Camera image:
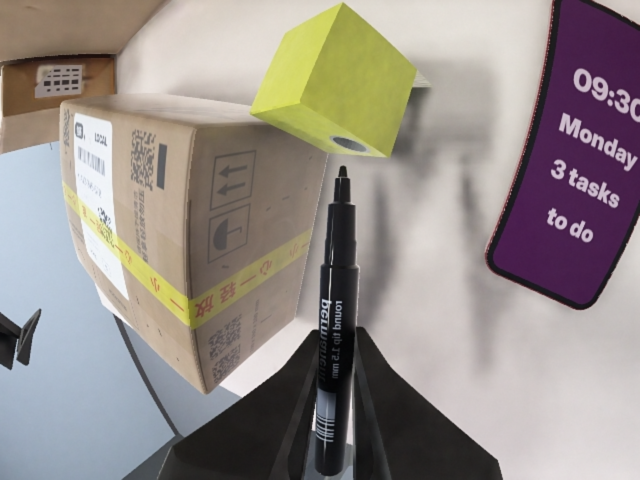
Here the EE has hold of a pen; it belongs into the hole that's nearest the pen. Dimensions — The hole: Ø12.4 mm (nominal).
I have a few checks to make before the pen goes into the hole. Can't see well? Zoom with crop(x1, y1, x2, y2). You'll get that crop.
crop(220, 100, 410, 290)
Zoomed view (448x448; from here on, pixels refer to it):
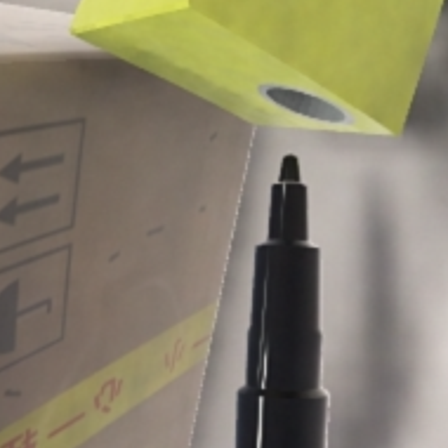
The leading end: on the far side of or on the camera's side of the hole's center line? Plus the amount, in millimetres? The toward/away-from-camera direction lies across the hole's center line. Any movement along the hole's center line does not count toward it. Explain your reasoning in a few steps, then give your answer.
Leading end at (290, 151), hole at (306, 105)
Gap along the axis ≈ 6.7 mm
Pushed straight in, it lands at (304, 111)
Its miss has a component of 6.6 px away from the camera
Scale that way ≈ 1.62 px/mm
Offset = 6.6 / 1.62 = 4.1 mm
Final answer: 4.1 mm to the far side
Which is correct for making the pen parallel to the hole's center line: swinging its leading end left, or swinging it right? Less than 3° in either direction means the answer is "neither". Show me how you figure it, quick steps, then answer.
Leading end at (290, 151)
30 mm back along its center line: (284, 346)
If it were straight, that would be at (226, 335)
The difference has a component of 59.0 px right
At about 6.55 px/mm, that's 59.0 / 6.55 = 9.0 mm
Its back end leans asin(9.0 / 30) = 17° that way, so its leading end points left
Final answer: right
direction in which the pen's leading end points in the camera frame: [0.03, -1.00, -0.05]
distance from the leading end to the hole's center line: 4.0 mm
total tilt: 18°
